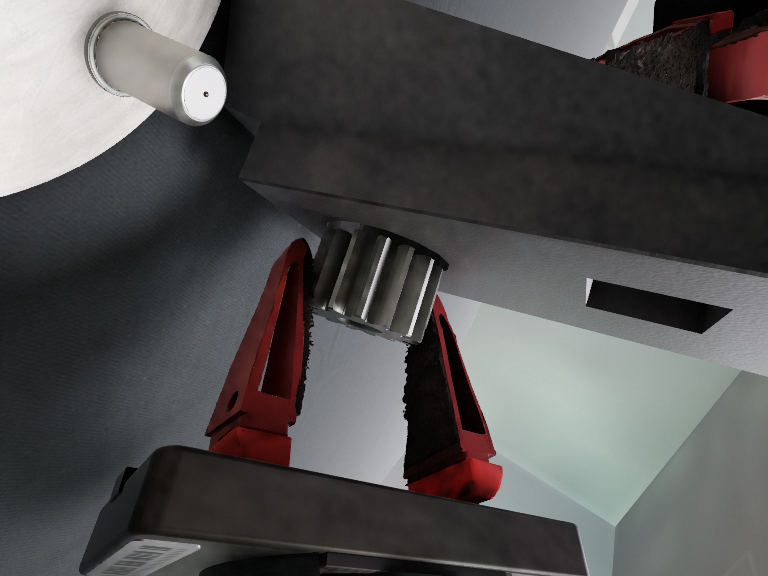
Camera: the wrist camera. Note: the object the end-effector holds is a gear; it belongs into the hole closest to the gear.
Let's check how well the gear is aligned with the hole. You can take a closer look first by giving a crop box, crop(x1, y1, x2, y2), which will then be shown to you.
crop(250, 160, 510, 420)
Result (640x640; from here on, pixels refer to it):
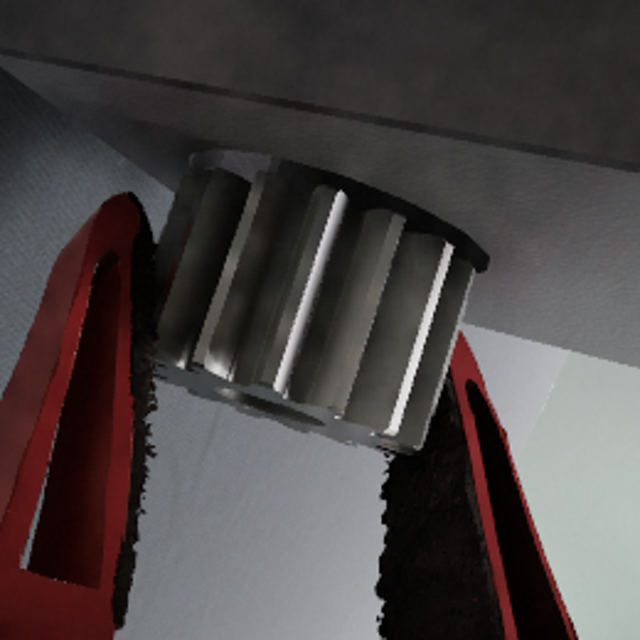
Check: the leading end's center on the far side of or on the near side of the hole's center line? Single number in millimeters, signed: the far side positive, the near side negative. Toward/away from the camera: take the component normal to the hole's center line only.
2
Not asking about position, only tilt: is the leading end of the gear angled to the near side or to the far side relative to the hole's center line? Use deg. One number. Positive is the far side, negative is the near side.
3
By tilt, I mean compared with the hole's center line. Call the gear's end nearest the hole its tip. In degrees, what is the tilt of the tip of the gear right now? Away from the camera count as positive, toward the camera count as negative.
+3°
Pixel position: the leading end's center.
(327, 232)
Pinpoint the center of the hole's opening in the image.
(337, 217)
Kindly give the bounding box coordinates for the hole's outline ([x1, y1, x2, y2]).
[189, 149, 489, 275]
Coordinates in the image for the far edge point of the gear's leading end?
(316, 266)
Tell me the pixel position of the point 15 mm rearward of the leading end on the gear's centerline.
(293, 335)
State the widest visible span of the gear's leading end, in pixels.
310
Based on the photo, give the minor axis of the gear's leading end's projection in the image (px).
81
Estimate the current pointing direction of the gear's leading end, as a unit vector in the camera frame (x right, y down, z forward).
[0.30, -0.93, 0.19]
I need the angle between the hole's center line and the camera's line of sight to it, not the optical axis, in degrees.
77
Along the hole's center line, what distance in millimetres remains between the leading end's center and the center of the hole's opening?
2 mm
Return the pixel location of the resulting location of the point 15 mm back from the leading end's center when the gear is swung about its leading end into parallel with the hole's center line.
(291, 335)
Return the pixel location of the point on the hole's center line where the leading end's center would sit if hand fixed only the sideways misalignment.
(332, 231)
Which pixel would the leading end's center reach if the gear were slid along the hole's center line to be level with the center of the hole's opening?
(332, 218)
